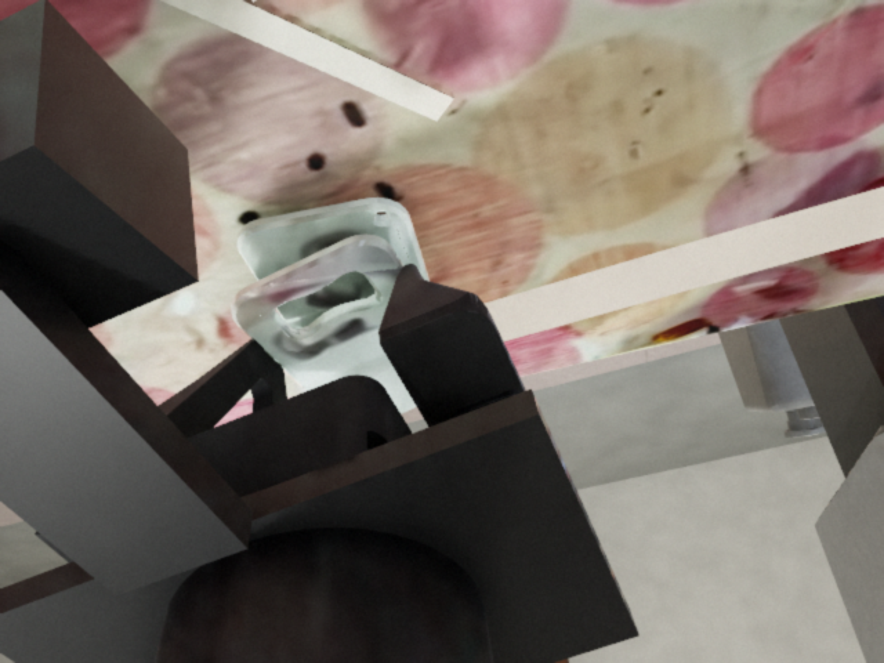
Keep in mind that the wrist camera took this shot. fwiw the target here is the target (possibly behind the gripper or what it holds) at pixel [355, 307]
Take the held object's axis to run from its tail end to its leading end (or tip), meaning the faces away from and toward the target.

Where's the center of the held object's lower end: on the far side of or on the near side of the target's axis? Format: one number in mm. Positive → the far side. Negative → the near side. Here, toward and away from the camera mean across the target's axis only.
6
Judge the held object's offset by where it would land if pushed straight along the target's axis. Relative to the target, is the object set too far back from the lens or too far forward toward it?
Too far back from the lens, 6 mm.
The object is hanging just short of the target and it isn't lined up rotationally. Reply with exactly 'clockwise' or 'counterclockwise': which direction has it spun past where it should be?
counterclockwise
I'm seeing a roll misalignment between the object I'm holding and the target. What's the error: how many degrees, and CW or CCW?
9° CCW
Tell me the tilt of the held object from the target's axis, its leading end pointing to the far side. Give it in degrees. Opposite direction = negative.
8
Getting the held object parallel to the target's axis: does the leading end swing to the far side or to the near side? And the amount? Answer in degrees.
near side, 8 deg
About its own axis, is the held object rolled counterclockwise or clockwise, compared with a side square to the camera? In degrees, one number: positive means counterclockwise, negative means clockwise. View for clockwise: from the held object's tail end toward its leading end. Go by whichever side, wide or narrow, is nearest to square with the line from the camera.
17
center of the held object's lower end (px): [361, 340]
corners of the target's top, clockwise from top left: [223, 238], [402, 203], [454, 358], [322, 381]
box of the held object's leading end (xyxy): [216, 220, 472, 426]
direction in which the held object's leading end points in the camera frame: [-0.26, -0.74, 0.62]
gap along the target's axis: 8 mm
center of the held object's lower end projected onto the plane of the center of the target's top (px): [360, 318]
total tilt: 12 deg
